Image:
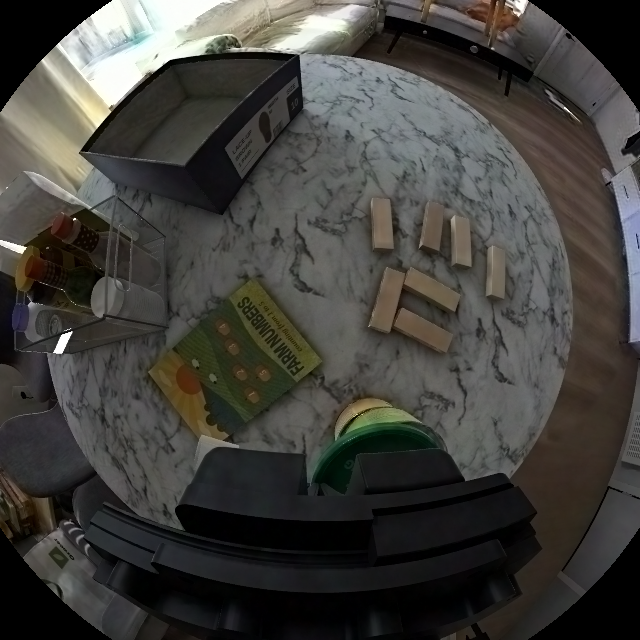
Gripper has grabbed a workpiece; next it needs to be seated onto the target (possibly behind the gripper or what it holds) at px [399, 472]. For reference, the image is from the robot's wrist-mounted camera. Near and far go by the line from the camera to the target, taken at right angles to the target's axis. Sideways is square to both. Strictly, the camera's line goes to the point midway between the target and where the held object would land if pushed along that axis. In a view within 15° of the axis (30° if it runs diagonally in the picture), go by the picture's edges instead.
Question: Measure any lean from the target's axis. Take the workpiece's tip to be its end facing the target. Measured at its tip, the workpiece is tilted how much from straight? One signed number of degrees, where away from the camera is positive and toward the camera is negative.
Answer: -3°
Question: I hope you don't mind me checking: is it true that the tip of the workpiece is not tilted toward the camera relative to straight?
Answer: No
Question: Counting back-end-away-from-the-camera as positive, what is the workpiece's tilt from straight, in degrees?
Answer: 3 degrees
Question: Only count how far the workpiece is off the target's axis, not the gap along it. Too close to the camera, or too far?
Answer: Too close.
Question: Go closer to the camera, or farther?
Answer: Farther.
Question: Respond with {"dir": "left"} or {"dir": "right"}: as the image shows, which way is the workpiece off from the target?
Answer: {"dir": "left"}
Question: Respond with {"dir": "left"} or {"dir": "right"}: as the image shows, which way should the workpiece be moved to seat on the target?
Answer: {"dir": "right"}
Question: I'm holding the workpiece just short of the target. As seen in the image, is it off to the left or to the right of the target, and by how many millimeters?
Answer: To the left, 16 mm
